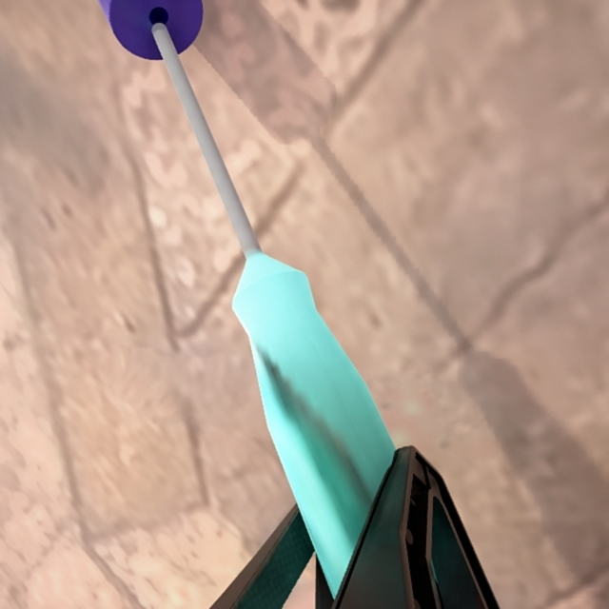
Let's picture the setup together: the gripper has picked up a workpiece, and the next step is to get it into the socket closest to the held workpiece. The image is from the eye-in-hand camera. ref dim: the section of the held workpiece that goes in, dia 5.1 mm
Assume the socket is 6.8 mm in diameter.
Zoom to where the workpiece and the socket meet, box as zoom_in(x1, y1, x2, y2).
zoom_in(110, 0, 210, 100)
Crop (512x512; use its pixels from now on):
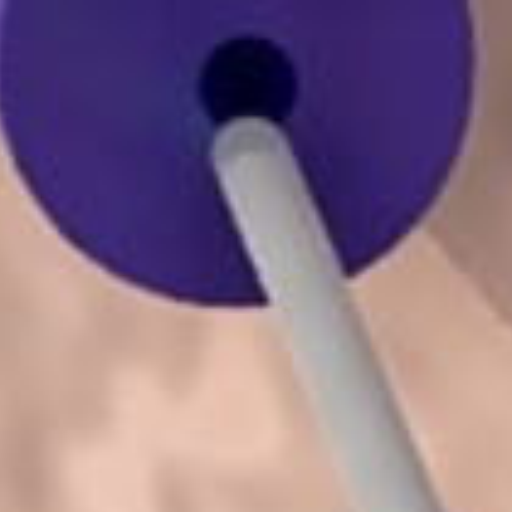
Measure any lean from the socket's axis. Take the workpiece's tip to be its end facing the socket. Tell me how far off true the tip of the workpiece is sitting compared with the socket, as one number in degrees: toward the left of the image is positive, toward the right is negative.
-5°
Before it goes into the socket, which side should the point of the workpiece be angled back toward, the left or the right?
It should be angled back toward the left.
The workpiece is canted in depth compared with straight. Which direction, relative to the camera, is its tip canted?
Toward the camera
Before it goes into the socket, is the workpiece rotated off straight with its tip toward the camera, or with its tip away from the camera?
It's rotated with its tip toward the camera.
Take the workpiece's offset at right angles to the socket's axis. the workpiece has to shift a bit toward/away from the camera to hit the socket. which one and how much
toward, 1.8 mm
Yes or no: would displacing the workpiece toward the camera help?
Yes
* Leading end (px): [249, 152]
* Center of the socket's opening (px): [248, 87]
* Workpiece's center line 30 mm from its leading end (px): [385, 473]
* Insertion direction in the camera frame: [-0.45, -0.82, 0.36]
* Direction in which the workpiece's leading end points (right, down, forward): [-0.39, -0.87, 0.30]
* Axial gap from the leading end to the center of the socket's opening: 3.2 mm
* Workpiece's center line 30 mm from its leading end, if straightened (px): [406, 436]
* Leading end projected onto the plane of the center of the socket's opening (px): [234, 124]
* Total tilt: 6 deg
